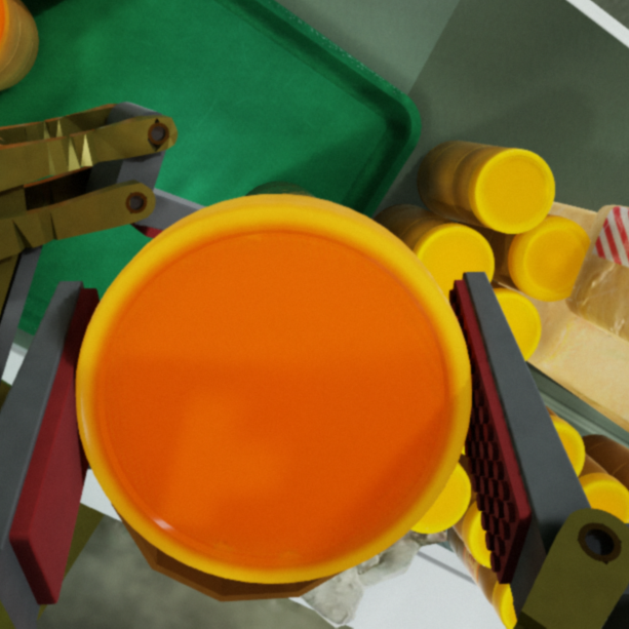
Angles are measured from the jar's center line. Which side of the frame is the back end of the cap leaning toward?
Left
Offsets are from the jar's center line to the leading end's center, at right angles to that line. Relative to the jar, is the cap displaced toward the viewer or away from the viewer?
Toward the viewer
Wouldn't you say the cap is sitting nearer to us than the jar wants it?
Yes
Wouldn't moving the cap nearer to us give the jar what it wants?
No
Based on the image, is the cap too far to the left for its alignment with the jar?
No
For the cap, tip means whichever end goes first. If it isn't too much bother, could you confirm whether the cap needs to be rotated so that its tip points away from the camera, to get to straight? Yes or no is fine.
No
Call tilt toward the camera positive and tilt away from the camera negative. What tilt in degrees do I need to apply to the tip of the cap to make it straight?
+3°
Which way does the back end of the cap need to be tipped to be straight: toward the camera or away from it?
The back end needs to be tipped away from the camera.
